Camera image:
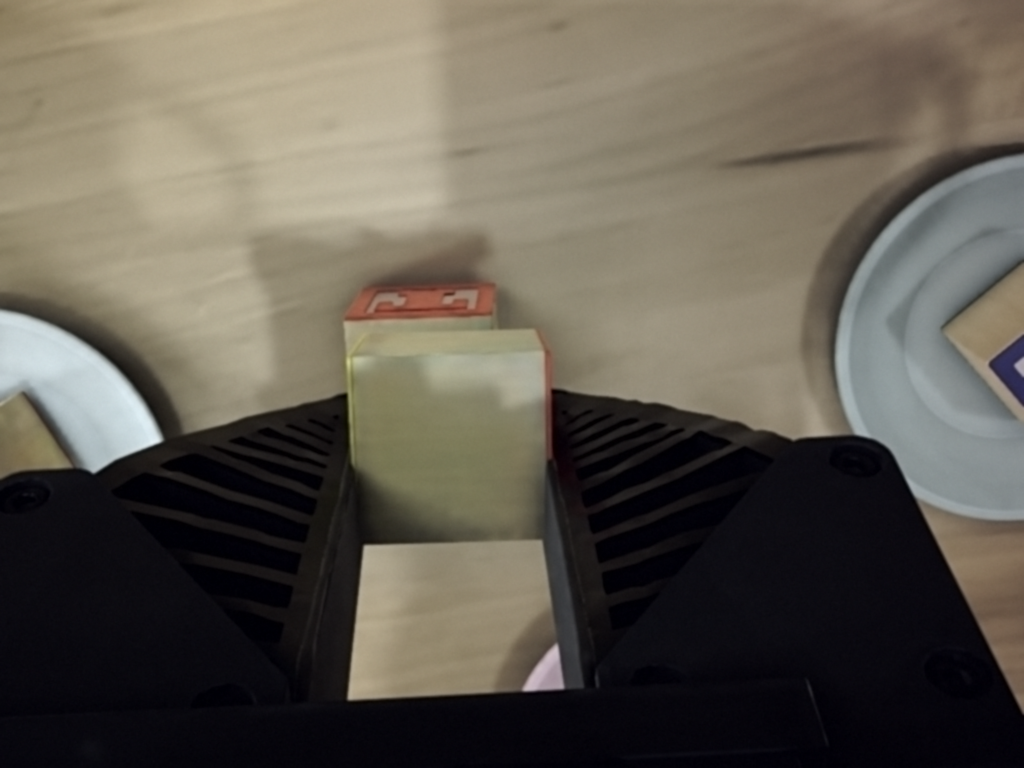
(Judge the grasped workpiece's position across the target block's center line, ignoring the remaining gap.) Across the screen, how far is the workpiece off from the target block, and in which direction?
7 mm to the right

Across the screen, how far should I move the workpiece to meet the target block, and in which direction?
7 mm to the left

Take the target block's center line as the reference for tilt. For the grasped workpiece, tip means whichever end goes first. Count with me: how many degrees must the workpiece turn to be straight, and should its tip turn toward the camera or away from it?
7 degrees, toward the camera.

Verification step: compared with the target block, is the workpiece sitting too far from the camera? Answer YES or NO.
NO
